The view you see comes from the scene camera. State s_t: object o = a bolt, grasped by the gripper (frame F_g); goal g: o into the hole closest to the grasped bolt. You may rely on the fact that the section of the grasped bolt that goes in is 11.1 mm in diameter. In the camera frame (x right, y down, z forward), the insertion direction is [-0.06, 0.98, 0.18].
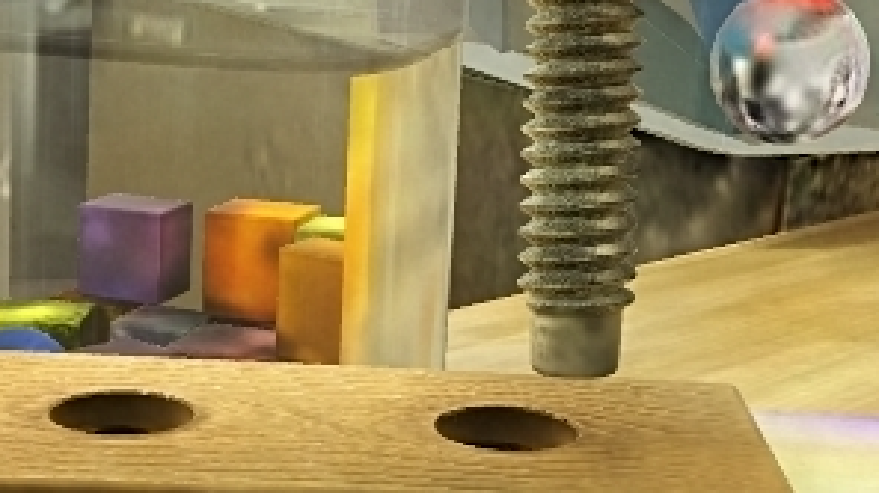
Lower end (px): (574, 373)
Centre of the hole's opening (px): (507, 427)
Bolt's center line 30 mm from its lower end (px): (584, 57)
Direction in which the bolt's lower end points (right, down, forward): [-0.03, 1.00, 0.09]
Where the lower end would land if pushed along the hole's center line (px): (570, 429)
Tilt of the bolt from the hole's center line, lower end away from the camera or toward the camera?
Toward
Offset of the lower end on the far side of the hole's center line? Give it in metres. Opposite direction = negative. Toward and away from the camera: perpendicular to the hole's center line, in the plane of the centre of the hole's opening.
0.001
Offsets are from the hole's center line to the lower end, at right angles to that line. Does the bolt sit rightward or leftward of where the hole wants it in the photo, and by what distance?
Rightward, 6 mm
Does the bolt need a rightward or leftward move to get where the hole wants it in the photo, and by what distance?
Leftward, 6 mm
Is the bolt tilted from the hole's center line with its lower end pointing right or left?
Right
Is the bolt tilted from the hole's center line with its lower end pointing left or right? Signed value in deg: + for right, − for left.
2
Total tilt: 5°
